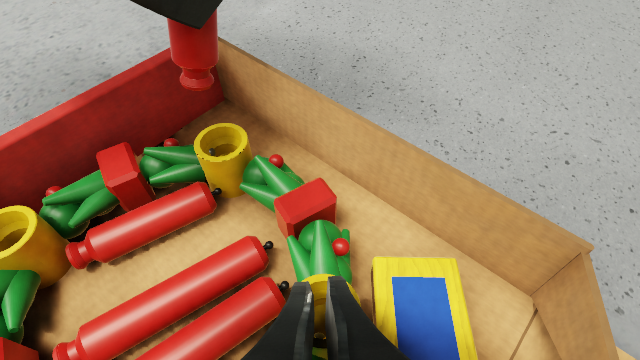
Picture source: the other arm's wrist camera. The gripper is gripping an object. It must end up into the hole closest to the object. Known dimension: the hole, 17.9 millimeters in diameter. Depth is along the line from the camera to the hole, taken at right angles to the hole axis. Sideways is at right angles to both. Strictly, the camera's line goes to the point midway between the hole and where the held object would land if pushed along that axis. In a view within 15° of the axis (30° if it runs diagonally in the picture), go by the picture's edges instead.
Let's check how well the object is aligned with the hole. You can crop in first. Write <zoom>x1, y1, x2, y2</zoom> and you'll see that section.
<zoom>110, 10, 290, 190</zoom>
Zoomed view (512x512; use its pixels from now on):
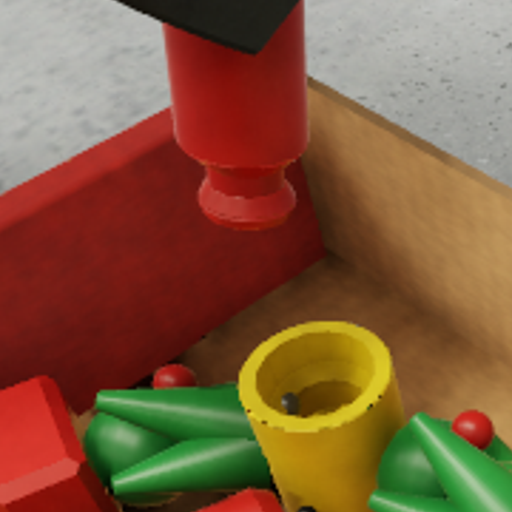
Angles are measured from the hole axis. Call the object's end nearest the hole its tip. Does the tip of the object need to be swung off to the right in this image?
Yes.
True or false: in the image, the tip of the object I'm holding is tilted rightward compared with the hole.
False
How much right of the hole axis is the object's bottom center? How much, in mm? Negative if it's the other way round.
-2
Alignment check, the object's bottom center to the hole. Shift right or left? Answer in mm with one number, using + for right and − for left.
2
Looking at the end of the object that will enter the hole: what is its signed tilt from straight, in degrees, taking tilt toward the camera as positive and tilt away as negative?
6°
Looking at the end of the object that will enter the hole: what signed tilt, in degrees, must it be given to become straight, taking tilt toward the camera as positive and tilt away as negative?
-6°
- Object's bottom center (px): [248, 210]
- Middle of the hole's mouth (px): [315, 372]
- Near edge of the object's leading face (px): [257, 233]
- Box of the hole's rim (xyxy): [256, 332, 374, 416]
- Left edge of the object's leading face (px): [200, 212]
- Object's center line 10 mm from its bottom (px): [243, 138]
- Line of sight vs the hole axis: 46 deg
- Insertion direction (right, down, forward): [0.02, 0.61, 0.79]
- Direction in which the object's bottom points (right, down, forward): [-0.15, 0.73, 0.66]
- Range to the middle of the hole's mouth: 17.2 cm
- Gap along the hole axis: 32 mm
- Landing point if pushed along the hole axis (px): [305, 378]
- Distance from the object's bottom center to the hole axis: 2 mm
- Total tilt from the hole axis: 14 deg
